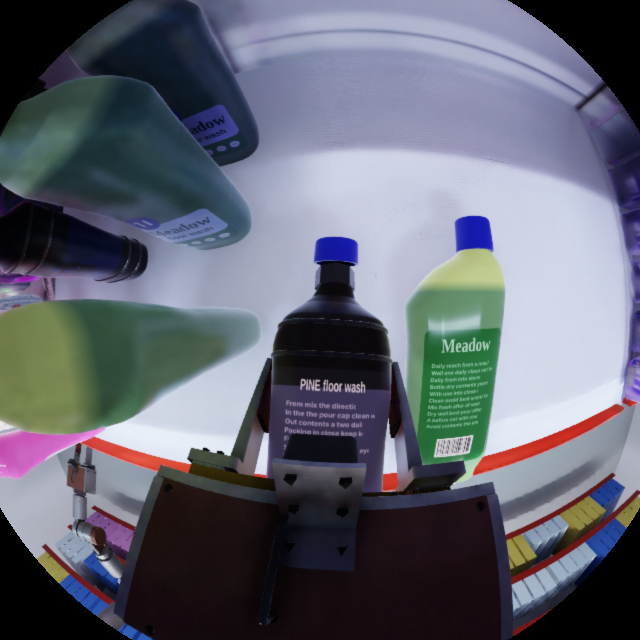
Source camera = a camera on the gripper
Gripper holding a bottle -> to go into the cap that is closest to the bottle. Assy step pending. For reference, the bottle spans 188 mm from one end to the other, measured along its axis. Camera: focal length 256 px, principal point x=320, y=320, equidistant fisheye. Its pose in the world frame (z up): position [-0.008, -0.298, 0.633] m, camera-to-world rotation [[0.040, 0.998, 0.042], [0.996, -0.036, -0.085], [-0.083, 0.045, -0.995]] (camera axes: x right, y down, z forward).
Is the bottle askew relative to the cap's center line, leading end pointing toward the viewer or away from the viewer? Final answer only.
Away
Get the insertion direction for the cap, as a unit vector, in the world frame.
[-1.00, 0.08, 0.03]
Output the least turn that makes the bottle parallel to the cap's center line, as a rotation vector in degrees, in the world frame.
[2, 23, -1]
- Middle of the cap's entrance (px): x=335, y=263
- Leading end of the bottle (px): x=335, y=272
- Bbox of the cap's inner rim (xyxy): [316, 260, 355, 266]
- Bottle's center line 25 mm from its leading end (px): x=333, y=305
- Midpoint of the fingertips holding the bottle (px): x=331, y=373
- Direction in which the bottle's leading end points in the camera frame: [0.06, -0.95, 0.32]
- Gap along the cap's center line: 6.7 mm
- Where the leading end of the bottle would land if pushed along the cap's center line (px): x=335, y=262
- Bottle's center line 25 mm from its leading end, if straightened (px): x=333, y=307
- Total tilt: 23°
